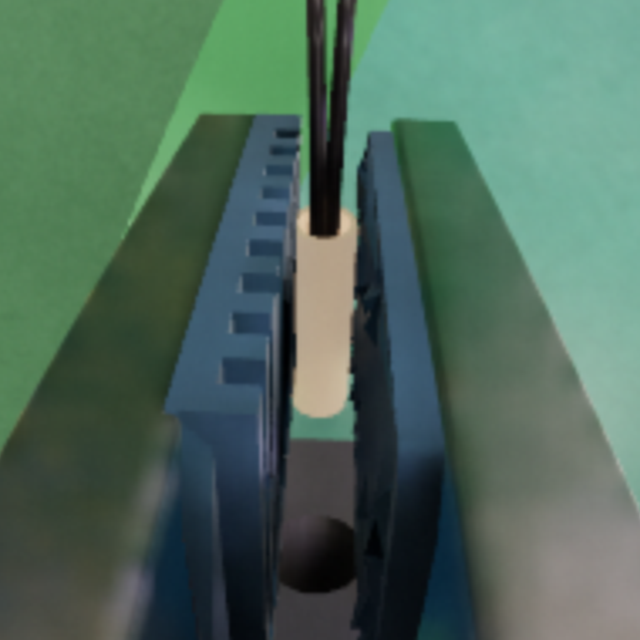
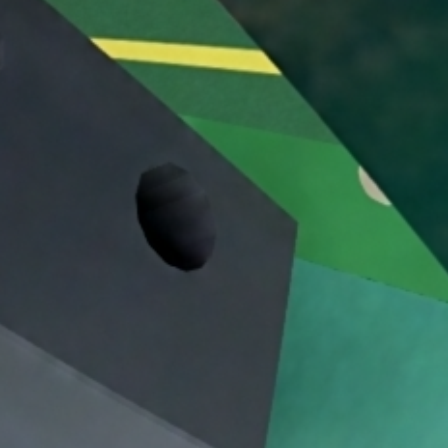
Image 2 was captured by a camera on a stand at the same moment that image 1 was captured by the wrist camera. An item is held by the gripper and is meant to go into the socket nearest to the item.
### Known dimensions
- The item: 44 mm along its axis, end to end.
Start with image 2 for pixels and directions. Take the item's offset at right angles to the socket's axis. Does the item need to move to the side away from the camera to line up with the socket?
No

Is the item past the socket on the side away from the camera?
Yes

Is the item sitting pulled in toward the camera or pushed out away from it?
Pushed out away from the camera, 3.1 mm.

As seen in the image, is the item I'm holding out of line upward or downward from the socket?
downward

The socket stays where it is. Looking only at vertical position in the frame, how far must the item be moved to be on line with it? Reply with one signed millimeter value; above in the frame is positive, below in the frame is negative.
+3.1 mm
